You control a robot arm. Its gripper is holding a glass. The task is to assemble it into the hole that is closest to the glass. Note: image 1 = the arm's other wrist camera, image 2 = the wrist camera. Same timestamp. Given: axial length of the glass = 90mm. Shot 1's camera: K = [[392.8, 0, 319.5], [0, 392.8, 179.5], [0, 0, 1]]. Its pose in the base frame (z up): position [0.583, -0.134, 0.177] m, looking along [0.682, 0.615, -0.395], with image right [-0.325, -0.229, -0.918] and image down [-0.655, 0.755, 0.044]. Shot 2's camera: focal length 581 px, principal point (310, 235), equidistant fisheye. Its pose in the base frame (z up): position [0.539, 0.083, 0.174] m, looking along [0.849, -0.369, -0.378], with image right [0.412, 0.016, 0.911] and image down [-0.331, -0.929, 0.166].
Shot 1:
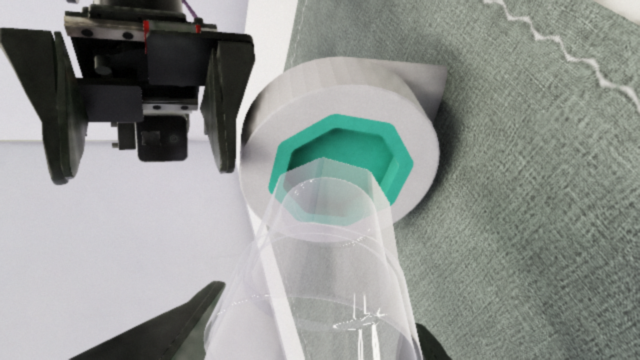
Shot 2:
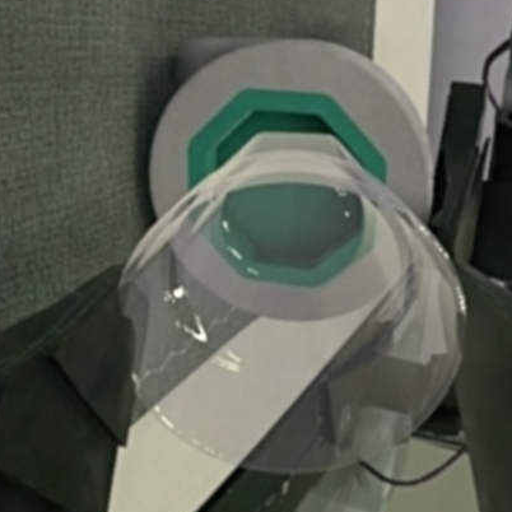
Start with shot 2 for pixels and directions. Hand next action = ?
Tilt the glass's rear end 12.9° to the left, pivoting on its leading end. Move the glass 11 mm to the left. Then guide it straight in.
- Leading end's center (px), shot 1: (329, 206)
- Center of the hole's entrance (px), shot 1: (341, 176)
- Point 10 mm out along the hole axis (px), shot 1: (343, 187)
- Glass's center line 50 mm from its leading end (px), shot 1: (320, 278)
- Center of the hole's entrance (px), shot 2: (282, 192)
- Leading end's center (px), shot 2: (293, 215)
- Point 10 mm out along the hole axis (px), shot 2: (275, 199)
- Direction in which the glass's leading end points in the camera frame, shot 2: [-0.02, -0.37, 0.93]
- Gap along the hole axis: 27 mm
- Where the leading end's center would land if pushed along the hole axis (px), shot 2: (308, 193)
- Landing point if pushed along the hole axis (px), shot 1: (323, 175)
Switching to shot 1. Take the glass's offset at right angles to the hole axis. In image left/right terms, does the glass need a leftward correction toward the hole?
No
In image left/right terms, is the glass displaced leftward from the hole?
Yes
